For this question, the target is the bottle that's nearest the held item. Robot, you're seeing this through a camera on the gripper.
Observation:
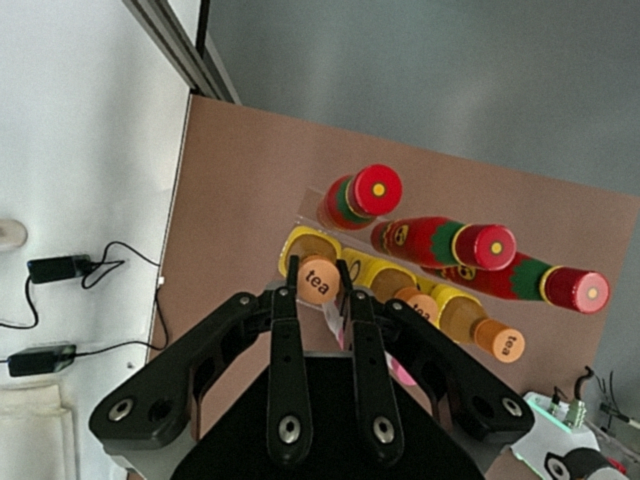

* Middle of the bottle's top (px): (314,269)
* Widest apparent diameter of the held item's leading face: 40 px
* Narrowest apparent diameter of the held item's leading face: 39 px
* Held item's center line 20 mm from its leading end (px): (318,281)
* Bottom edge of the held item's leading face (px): (316,294)
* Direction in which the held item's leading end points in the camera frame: [-0.09, -0.04, 1.00]
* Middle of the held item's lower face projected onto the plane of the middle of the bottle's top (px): (316,274)
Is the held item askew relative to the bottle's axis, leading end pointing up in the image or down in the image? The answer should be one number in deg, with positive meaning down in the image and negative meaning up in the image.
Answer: 1
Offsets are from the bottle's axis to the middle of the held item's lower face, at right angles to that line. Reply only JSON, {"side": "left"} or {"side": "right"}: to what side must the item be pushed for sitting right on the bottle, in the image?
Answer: {"side": "left"}
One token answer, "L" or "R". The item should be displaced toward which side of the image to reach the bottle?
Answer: L
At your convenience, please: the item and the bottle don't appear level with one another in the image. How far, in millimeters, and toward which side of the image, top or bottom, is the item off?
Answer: Toward the bottom, 4.1 mm
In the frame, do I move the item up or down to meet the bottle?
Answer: up
